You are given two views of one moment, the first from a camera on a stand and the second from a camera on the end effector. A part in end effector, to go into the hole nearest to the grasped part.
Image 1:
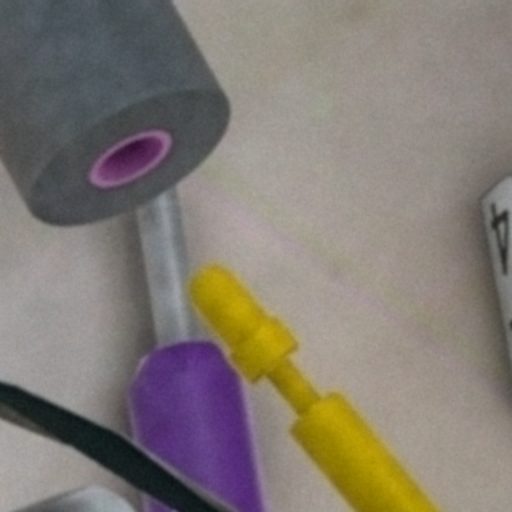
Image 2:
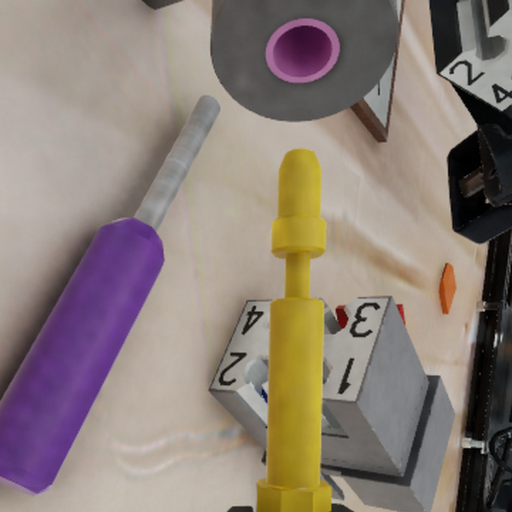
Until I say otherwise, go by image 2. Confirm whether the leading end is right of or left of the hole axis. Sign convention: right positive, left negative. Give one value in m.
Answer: -0.0004
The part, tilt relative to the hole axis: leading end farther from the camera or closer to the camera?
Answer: closer
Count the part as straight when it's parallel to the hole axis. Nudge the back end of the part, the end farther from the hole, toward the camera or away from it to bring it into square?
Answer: Toward the camera
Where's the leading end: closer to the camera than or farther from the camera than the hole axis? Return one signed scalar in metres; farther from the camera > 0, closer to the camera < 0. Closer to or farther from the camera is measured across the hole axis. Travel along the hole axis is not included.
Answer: 0.0017
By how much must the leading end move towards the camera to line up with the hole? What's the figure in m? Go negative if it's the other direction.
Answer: 0.0017
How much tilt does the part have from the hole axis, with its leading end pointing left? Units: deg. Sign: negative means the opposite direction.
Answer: -1
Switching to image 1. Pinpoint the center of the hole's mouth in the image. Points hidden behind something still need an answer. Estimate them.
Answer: (130,159)
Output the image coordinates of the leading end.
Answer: (199,273)
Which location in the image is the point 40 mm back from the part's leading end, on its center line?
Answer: (375,486)
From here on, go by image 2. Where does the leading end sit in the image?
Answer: (300,153)
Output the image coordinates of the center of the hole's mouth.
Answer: (302,52)
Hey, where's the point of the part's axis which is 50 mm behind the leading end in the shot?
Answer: (293,438)
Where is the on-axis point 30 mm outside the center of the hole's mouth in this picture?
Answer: (302,192)
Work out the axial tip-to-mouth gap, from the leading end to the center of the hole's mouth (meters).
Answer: 0.0206 m
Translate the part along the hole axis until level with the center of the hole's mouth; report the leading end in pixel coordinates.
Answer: (300,60)
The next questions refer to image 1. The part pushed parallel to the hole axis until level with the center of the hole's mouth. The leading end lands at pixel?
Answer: (136,160)
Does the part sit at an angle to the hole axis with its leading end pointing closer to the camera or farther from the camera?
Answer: closer
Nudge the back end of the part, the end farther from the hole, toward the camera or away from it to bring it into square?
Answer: Toward the camera
